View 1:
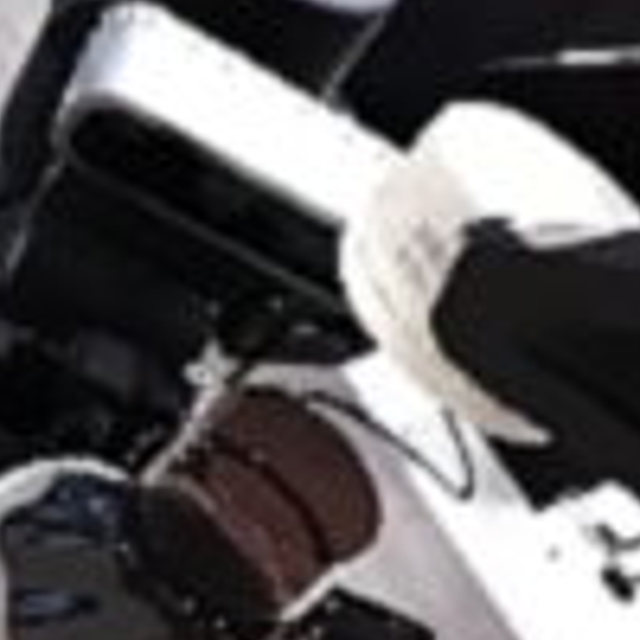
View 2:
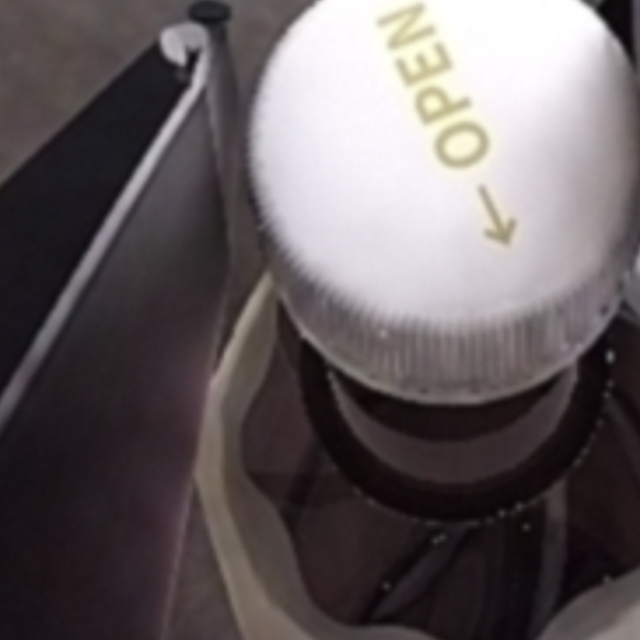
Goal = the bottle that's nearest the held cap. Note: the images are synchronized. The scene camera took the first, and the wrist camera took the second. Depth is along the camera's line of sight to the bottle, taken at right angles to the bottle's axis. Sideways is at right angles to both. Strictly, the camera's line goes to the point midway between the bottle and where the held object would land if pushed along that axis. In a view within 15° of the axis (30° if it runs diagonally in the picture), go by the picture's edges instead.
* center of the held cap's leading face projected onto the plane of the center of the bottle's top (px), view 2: (466, 319)
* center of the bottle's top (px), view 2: (447, 299)
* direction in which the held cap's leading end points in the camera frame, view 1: [-0.48, 0.54, 0.69]
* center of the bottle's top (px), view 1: (296, 469)
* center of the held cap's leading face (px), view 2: (452, 209)
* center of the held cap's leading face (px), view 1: (460, 324)
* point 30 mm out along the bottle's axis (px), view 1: (477, 287)
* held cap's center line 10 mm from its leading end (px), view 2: (448, 154)

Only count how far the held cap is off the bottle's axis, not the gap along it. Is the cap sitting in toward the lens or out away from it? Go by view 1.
out

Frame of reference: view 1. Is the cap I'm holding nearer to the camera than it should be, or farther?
It's farther than it should be.
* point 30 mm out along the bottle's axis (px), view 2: (428, 161)
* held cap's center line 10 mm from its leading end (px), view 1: (530, 253)
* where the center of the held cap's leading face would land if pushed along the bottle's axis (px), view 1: (312, 470)
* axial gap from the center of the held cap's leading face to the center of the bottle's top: 25 mm

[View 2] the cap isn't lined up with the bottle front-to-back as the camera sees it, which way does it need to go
back, away from the camera

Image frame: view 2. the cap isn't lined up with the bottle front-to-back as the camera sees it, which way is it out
forward, toward the camera
